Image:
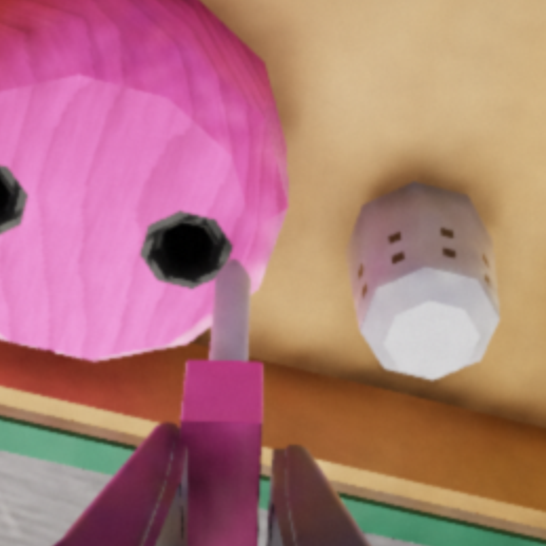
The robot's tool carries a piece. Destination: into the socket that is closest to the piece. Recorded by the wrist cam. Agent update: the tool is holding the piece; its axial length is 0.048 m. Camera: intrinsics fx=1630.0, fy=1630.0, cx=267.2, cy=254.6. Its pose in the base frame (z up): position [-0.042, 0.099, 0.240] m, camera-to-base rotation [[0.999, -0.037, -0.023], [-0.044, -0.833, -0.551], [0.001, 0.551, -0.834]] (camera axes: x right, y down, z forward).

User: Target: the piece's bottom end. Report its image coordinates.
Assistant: (234, 264)
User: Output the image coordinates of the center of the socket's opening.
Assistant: (186, 250)
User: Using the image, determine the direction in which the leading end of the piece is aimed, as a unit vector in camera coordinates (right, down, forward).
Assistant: [0.01, -0.47, 0.88]
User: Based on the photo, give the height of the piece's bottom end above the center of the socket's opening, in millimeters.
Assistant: 2
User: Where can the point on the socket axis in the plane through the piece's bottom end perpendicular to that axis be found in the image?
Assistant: (185, 259)
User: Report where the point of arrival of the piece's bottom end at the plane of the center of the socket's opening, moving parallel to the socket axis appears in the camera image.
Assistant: (234, 255)
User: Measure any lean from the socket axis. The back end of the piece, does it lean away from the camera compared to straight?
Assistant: No
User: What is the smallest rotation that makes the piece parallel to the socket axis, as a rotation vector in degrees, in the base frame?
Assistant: [5, 0, 0]
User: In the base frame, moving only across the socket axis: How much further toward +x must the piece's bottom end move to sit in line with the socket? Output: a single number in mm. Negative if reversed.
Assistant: -5
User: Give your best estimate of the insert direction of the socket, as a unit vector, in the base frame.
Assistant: [0.00, 0.00, -1.00]
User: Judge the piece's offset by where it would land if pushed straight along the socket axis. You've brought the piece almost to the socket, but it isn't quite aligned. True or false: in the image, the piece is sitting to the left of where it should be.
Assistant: False
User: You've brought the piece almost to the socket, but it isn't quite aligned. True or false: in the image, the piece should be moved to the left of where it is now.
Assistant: True
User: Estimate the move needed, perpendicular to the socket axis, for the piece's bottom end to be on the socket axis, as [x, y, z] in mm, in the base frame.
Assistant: [-5.5, 0.9, 0.0]
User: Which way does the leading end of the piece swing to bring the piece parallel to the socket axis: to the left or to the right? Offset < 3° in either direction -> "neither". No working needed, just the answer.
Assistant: neither
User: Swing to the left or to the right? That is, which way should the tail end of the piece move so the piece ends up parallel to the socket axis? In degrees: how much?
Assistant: 1° right
